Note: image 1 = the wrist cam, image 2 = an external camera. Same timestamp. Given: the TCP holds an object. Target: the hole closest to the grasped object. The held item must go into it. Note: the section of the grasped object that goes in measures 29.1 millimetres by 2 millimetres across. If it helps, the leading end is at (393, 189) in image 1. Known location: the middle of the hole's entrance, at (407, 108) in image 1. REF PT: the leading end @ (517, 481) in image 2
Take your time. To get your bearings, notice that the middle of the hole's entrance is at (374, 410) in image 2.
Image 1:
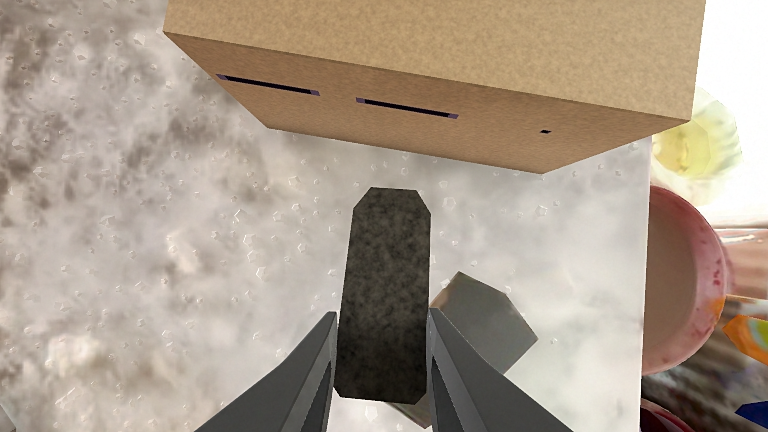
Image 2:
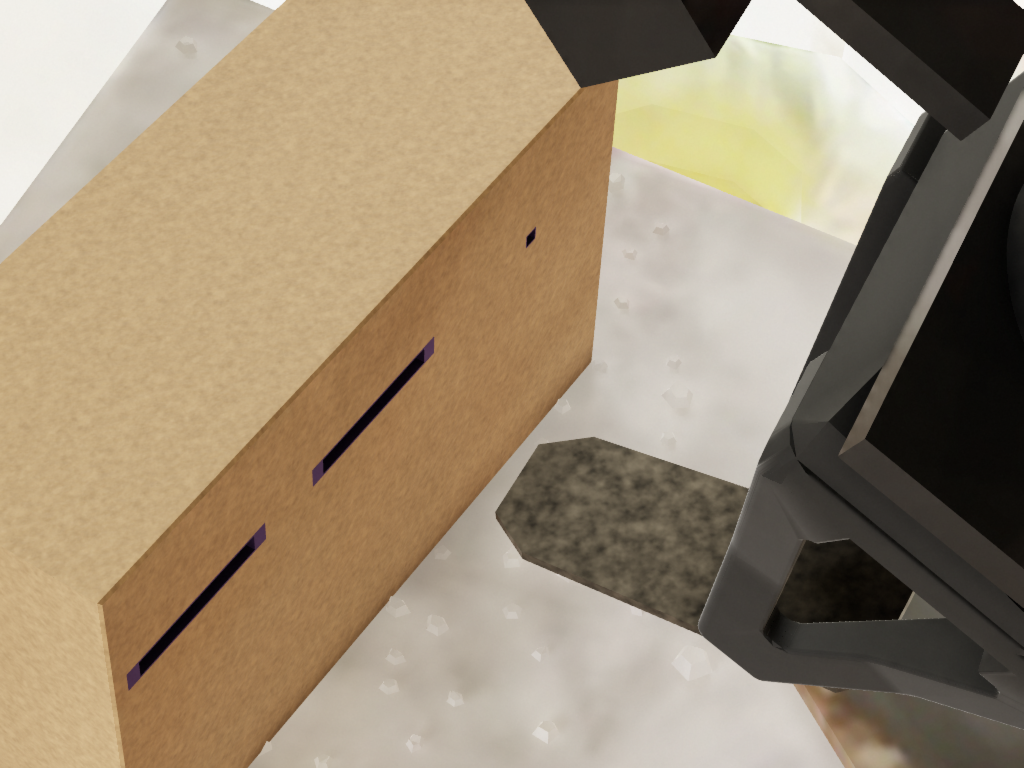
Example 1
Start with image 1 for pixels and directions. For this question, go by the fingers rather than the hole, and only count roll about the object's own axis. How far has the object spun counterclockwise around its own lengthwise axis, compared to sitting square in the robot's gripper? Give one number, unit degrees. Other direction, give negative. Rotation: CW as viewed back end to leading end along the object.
3
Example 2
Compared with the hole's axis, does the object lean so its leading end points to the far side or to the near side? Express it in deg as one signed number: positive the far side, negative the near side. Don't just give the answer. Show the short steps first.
Leading end at (393, 189)
50 mm back along its center line: (382, 335)
If it were straight, that would be at (369, 330)
The difference has a component of 4.1 px to the near side
At about 0.87 px/mm, that's 4.1 / 0.87 = 4.7 mm
Its back end leans asin(4.7 / 50) = 5° that way, so its leading end points to the far side
=> 5
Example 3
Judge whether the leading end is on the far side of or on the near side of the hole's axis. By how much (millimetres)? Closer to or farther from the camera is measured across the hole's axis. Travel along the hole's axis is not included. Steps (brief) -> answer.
Image 1: leading end at (393, 189), hole at (407, 108)
Image 2: leading end at (517, 481), hole at (374, 410)
Let g be the gap along the axis, d the offset away from image 1's camera, and s the offset to the right in image 1
s ≈ 0.1 mm
In image 1 it looks 27.5 mm out along the axis: 0.94 g + 0.35 d = 27.5
In image 2 it looks -0.9 mm across the axis (down is positive): 0.54 d - 0.84 s = -0.9
Solving: g = 29.8 mm, d = -1.5 mm
=> near side, 1.5 mm
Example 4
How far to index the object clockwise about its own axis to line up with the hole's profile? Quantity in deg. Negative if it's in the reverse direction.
4
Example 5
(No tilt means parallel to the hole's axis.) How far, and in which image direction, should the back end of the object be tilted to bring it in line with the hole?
5° to the left
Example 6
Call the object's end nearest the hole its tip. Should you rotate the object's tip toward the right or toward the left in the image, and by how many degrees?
Toward the right, 5°
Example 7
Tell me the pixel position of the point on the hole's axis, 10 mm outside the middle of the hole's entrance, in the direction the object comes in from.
(402, 135)
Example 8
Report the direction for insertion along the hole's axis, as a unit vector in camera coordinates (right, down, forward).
[0.17, -0.99, 0.05]
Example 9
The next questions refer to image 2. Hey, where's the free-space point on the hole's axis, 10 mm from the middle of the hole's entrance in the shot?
(421, 435)
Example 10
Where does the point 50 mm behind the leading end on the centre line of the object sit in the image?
(784, 582)
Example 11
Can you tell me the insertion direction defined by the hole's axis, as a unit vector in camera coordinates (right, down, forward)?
[-0.84, -0.44, 0.32]
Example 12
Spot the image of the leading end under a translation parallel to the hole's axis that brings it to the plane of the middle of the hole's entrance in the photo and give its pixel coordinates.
(374, 404)
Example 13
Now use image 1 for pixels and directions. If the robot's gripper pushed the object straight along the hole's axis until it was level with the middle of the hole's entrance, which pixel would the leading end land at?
(407, 106)
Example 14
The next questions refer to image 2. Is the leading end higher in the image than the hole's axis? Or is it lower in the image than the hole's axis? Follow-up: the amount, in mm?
higher, 0.9 mm
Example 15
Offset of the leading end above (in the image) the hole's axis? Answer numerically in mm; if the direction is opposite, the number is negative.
0.9
